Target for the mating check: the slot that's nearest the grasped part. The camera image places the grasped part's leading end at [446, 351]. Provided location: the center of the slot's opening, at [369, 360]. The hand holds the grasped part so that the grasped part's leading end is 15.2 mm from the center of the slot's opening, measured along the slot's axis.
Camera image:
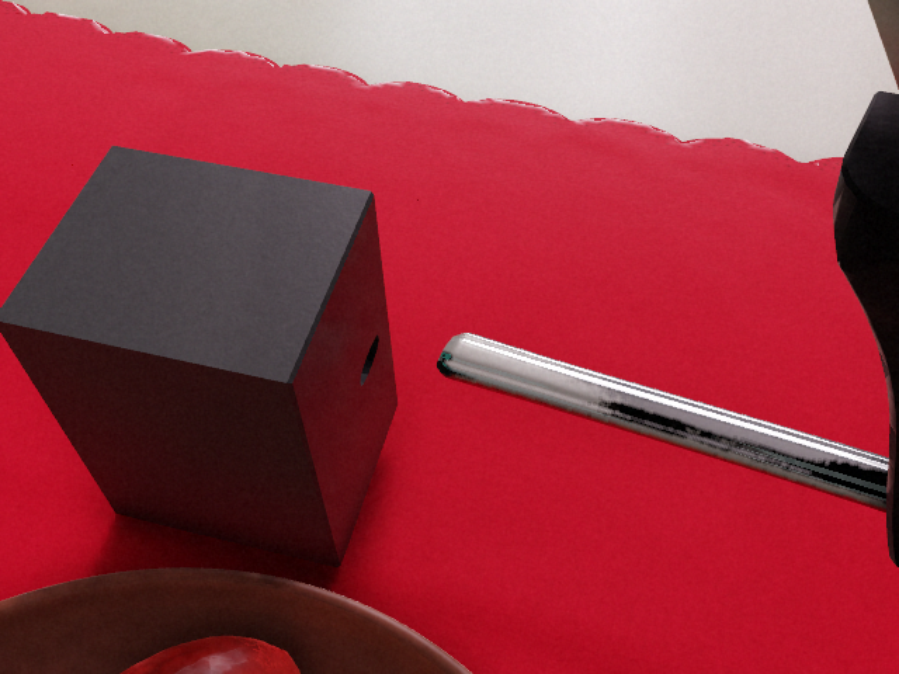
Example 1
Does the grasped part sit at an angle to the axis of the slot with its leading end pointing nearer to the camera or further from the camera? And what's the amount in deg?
further, 15 degrees

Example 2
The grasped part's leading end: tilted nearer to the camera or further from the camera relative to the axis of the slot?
further

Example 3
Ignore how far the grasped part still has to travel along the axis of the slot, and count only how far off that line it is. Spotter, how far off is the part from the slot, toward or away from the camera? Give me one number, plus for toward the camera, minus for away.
+4.2 mm

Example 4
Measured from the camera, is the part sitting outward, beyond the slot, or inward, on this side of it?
Inward

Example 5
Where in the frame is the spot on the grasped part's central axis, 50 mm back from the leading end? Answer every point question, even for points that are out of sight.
[706, 433]

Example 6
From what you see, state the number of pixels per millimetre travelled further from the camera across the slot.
1.3

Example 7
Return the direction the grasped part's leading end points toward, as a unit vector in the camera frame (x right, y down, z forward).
[-0.87, -0.27, 0.42]

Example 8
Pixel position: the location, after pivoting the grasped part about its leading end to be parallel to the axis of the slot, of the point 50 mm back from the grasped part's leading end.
[715, 406]

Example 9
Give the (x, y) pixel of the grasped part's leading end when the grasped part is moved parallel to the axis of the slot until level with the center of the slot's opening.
[369, 335]

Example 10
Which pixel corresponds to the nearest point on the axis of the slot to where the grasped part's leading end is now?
[445, 375]
